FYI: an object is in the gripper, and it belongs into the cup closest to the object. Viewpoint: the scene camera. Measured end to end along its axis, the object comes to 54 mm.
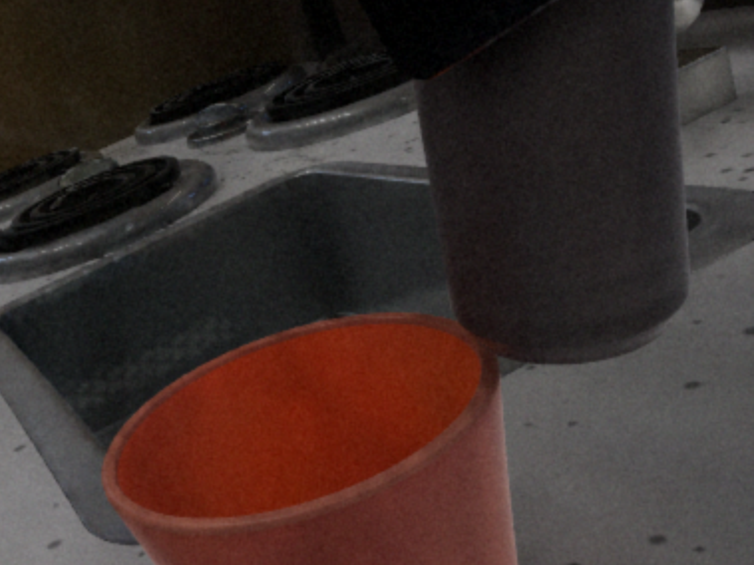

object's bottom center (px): (567, 317)
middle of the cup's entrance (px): (287, 404)
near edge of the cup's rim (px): (289, 505)
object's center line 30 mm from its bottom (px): (541, 93)
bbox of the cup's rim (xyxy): [114, 317, 479, 515]
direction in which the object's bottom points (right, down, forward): [0.28, 0.88, 0.38]
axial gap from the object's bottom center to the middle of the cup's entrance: 3.1 mm
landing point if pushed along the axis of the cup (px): (573, 338)
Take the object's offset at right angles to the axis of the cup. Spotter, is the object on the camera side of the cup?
Yes
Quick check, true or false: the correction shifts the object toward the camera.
False
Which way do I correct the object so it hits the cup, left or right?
left
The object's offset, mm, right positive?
38.4 mm
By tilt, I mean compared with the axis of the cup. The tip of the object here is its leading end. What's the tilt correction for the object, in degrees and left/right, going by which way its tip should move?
6.5° right
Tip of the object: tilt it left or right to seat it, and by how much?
Right by 6.5°
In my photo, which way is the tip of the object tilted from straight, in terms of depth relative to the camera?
Away from the camera
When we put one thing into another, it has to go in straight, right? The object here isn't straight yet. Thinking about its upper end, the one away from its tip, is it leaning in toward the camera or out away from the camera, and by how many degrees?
In toward the camera, 5.8 degrees.
